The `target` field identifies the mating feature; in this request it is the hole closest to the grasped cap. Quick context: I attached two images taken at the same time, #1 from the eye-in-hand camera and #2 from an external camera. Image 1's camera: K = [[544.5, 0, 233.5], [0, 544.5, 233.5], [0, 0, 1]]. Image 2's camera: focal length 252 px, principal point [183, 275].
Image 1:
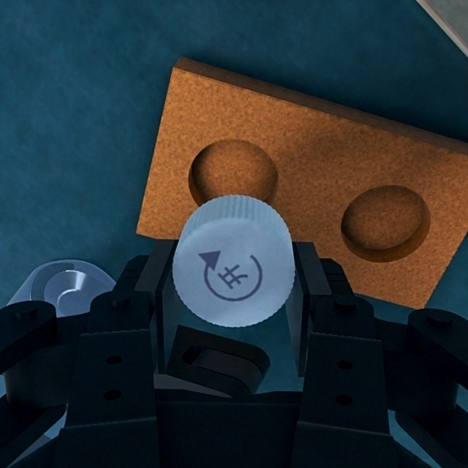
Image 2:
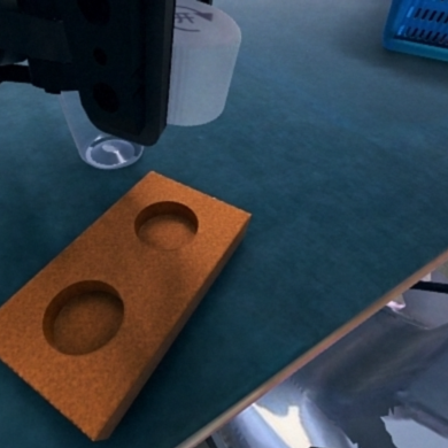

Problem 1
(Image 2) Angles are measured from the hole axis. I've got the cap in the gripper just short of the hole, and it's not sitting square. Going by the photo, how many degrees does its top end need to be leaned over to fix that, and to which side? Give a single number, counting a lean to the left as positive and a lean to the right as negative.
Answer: 7.7°
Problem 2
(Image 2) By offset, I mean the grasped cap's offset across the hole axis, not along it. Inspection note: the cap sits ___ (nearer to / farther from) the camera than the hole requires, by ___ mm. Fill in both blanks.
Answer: Nearer to, 7 mm
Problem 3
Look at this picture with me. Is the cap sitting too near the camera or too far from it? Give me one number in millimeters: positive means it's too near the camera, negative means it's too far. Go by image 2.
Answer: +7 mm
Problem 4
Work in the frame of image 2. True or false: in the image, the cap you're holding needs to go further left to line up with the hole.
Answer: True
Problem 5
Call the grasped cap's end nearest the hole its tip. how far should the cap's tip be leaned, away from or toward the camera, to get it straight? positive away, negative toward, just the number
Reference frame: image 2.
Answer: -3.8°
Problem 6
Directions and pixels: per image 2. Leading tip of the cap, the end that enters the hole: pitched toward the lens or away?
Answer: Away
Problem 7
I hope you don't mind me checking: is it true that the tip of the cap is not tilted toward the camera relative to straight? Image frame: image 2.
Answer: Yes
